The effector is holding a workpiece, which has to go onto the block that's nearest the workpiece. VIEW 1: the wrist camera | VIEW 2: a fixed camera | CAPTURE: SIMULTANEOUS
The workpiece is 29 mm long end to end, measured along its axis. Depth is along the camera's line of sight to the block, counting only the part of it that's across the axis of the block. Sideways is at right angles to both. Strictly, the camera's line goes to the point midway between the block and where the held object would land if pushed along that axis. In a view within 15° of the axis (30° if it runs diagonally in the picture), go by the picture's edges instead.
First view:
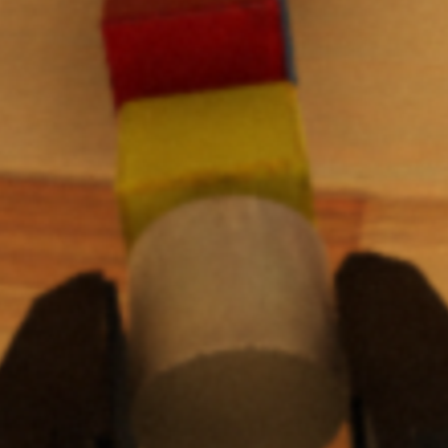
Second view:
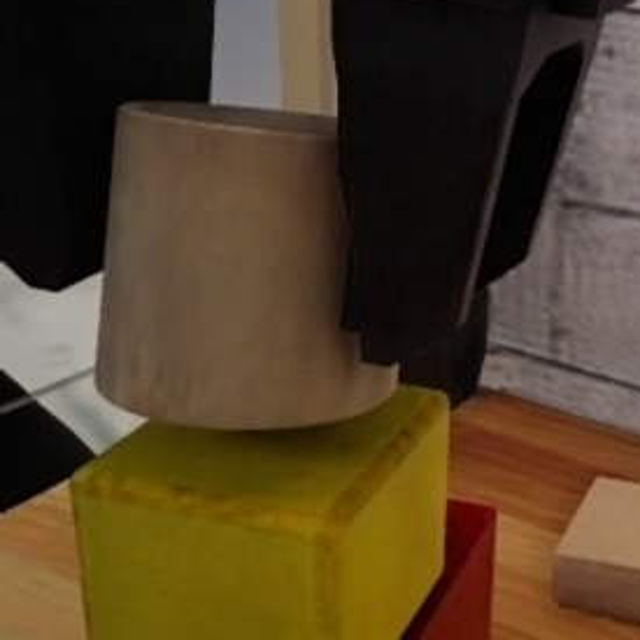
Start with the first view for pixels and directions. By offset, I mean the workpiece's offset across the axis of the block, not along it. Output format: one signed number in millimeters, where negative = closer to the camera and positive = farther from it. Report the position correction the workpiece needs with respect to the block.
2.8
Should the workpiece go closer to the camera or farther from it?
Farther
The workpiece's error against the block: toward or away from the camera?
Toward
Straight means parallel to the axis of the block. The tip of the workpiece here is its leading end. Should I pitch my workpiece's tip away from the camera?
Yes.
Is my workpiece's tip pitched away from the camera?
No.
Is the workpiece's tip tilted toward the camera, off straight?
Yes.
